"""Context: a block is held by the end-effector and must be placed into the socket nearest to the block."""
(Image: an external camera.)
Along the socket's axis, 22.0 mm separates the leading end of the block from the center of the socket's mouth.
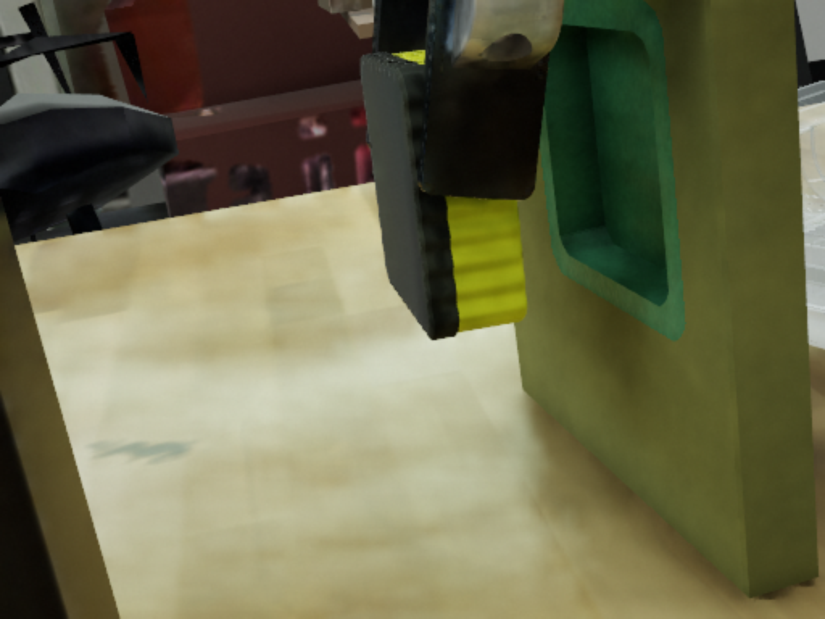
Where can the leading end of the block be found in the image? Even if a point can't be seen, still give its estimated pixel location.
[484, 176]
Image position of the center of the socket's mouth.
[598, 157]
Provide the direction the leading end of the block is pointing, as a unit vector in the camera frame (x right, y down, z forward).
[0.97, -0.17, 0.15]
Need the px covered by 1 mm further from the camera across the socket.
2.0
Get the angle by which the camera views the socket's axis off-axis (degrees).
67 degrees
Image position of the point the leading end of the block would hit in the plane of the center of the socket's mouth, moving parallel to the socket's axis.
[583, 155]
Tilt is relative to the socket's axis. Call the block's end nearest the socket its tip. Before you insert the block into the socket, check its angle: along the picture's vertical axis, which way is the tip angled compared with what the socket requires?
Down
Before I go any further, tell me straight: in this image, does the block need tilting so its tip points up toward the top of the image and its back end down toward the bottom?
Yes
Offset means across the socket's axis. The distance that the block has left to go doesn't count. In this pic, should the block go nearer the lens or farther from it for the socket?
Nearer
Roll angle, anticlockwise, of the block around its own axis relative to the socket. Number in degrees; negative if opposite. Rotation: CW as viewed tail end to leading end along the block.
+1
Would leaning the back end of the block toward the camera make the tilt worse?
No
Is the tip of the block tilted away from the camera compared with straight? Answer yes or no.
no
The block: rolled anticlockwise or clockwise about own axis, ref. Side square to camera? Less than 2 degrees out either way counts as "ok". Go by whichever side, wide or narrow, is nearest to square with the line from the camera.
Clockwise
